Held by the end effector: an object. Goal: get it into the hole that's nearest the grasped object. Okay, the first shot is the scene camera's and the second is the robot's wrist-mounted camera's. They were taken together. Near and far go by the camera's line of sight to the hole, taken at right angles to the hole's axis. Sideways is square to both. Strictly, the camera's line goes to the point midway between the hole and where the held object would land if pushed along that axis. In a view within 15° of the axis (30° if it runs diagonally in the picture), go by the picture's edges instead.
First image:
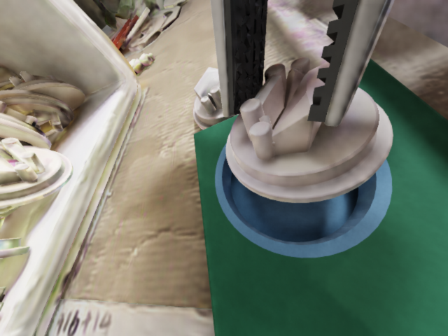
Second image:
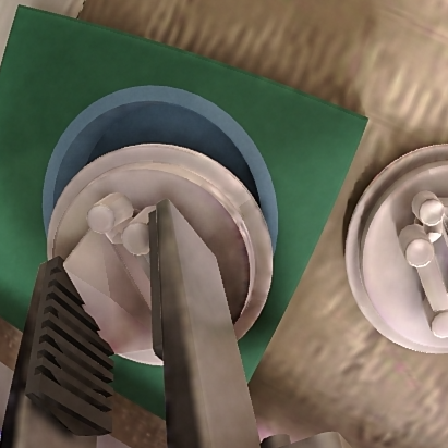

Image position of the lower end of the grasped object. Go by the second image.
(156, 258)
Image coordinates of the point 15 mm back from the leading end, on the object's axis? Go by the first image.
(288, 114)
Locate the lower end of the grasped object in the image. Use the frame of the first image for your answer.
(290, 138)
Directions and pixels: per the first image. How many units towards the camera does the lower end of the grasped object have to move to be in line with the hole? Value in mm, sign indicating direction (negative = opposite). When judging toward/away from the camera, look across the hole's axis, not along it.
+12.5
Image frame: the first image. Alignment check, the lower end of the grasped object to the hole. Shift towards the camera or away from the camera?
Towards
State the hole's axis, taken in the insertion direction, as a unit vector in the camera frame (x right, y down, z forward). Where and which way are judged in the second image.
[0.41, -0.14, 0.90]
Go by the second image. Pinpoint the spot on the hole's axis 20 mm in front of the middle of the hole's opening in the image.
(115, 229)
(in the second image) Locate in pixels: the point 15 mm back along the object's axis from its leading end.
(142, 275)
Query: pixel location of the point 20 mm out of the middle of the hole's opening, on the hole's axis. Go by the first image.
(284, 150)
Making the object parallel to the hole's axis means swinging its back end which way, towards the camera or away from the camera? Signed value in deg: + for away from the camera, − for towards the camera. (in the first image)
-9.2
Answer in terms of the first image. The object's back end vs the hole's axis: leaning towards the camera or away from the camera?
Away
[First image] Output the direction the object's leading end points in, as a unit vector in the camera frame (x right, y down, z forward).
[0.40, 0.52, 0.75]
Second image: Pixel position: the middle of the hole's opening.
(147, 217)
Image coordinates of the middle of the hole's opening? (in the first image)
(284, 168)
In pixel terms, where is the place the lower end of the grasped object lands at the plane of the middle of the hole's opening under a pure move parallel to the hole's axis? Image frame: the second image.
(169, 251)
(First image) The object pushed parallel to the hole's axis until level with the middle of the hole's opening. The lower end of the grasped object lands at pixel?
(289, 147)
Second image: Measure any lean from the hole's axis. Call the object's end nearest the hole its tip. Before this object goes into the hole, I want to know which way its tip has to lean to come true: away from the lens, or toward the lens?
Toward the lens
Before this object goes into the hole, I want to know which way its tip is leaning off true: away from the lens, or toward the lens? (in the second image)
Away from the lens
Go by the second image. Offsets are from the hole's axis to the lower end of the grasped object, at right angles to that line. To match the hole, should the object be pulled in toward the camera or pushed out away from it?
Pushed out
